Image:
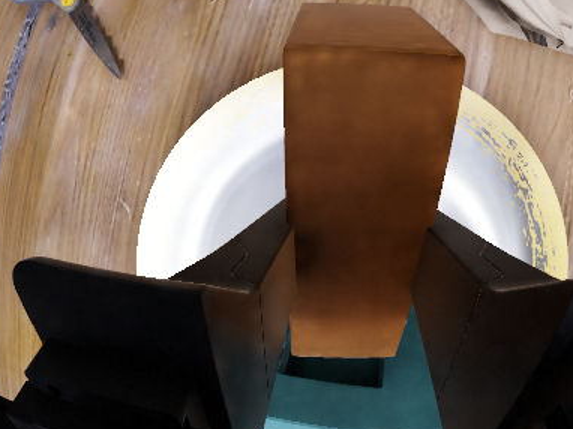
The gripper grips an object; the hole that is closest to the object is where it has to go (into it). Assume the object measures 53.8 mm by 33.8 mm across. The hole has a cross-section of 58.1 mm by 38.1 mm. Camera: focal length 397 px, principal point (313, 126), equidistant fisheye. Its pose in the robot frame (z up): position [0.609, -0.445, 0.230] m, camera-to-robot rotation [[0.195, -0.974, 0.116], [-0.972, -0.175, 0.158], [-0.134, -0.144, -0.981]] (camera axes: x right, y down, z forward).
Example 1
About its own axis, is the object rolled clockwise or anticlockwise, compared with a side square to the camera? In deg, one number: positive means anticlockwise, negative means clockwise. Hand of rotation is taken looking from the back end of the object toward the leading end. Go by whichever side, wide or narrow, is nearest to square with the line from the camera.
6

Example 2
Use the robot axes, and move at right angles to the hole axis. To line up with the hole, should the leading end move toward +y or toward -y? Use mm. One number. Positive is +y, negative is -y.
0.0

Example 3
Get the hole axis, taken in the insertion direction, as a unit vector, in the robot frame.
[-0.82, -0.07, -0.57]

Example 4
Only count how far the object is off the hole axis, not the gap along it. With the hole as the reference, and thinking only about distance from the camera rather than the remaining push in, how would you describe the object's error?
Closer to the camera than the target

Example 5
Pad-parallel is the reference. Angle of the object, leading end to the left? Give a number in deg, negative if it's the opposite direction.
0

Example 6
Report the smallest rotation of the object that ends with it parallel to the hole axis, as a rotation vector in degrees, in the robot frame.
[0, 0, 0]

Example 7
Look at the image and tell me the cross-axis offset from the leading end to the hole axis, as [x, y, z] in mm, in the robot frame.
[1.0, 0.0, -1.4]

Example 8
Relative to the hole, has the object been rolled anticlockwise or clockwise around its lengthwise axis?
Anticlockwise

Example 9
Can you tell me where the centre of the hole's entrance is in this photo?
(340, 320)

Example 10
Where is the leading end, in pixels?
(342, 298)

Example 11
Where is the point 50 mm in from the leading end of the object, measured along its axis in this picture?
(353, 190)

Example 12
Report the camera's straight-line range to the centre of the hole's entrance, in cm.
16.6 cm

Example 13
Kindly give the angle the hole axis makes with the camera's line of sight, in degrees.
35°

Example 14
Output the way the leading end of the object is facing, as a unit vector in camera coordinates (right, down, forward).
[-0.02, 0.89, 0.45]

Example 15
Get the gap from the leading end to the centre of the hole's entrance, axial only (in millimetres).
17.3 mm

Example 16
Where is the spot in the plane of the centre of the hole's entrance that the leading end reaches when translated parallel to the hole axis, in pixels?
(339, 323)
